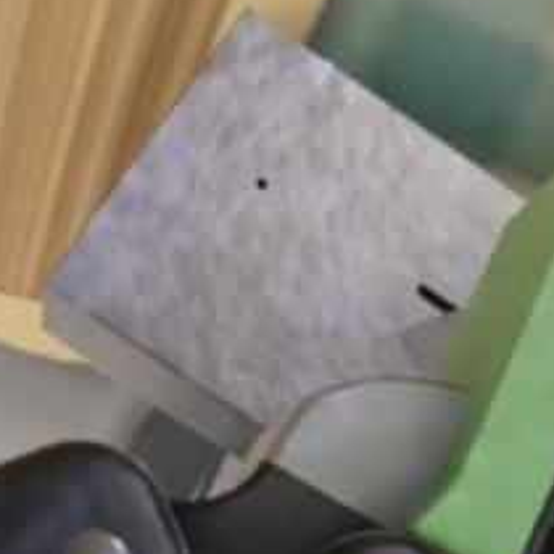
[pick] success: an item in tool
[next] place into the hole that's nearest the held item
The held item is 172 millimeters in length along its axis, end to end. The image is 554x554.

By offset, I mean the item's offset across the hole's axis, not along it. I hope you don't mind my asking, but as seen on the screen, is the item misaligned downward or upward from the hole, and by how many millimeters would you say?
Downward, 6.0 mm

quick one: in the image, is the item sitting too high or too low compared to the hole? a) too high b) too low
b

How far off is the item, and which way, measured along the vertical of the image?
6.0 mm toward the bottom

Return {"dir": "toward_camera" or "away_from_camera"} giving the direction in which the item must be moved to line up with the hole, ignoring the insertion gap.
{"dir": "away_from_camera"}

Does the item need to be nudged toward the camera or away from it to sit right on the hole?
Away from it

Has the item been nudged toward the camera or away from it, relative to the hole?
Toward it
